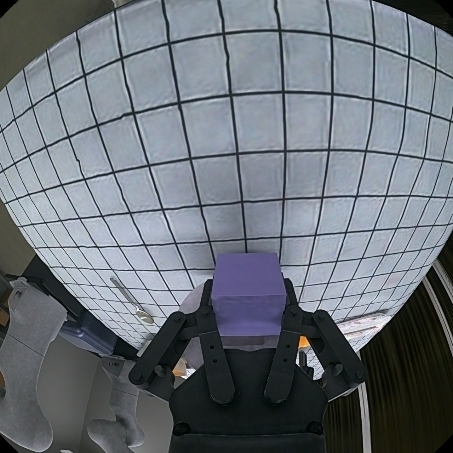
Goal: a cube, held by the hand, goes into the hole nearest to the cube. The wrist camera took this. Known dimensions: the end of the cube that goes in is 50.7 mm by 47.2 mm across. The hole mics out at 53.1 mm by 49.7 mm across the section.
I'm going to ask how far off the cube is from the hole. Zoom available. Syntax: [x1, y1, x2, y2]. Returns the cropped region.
[210, 230, 360, 380]
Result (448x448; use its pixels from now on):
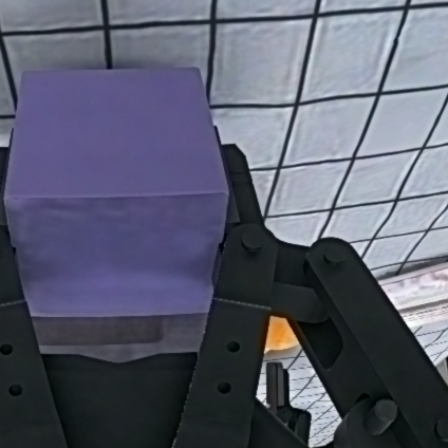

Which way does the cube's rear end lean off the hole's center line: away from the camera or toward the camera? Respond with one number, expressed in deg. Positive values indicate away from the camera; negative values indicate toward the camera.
11

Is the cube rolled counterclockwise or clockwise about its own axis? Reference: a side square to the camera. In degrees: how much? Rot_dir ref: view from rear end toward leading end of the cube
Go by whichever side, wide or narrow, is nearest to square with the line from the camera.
counterclockwise, 2 degrees

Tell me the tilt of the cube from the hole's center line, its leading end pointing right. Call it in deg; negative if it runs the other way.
-5

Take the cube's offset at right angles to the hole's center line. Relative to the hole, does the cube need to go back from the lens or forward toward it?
Back from the lens, 2.1 mm.

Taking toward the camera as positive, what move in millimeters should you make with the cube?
-2.1 mm

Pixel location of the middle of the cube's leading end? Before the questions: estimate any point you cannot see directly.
(115, 251)

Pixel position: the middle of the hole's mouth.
(73, 271)

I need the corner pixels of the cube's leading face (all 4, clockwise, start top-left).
(34, 195), (193, 191), (211, 314), (22, 318)

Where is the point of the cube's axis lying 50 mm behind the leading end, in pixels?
(118, 123)

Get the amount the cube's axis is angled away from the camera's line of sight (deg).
38 degrees

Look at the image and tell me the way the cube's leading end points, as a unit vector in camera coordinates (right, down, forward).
[0.06, 0.88, 0.47]

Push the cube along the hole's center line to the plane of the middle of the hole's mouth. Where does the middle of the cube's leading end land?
(117, 269)

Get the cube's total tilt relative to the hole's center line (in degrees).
12 degrees
